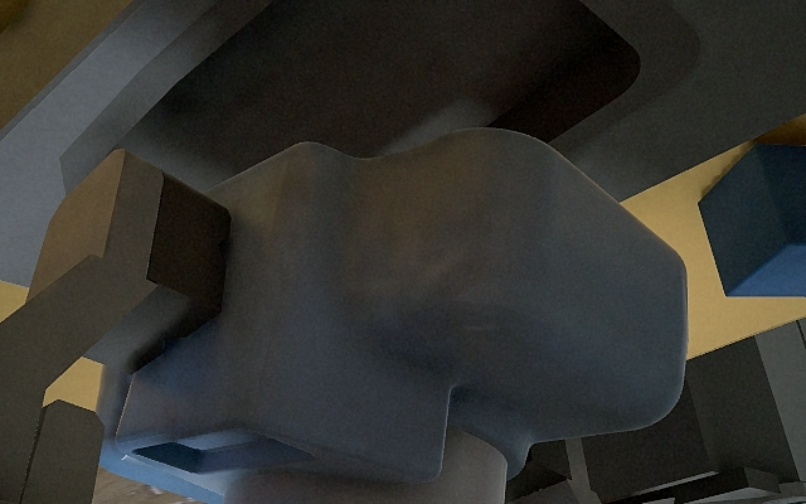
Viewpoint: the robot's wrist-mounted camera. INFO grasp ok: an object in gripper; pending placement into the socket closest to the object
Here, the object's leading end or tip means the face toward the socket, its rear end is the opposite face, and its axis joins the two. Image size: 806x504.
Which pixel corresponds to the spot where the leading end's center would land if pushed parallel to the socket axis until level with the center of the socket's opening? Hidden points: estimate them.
(349, 140)
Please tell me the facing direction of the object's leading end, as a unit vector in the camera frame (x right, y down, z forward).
[0.14, -0.87, 0.47]
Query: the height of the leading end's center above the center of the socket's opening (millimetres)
21.9 mm
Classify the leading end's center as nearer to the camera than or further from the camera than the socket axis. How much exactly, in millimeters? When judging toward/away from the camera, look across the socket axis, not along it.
nearer, 0.5 mm
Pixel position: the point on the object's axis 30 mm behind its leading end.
(325, 460)
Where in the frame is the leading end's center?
(361, 261)
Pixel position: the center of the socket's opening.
(345, 142)
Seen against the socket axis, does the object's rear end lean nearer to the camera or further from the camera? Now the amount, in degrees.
nearer, 1°
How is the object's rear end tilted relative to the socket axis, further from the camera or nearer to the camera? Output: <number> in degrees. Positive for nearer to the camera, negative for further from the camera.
1
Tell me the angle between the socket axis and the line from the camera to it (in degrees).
55°
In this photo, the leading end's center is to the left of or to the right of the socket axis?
right
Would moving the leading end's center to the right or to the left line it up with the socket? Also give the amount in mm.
left, 0.8 mm
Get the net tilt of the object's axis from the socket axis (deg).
14°
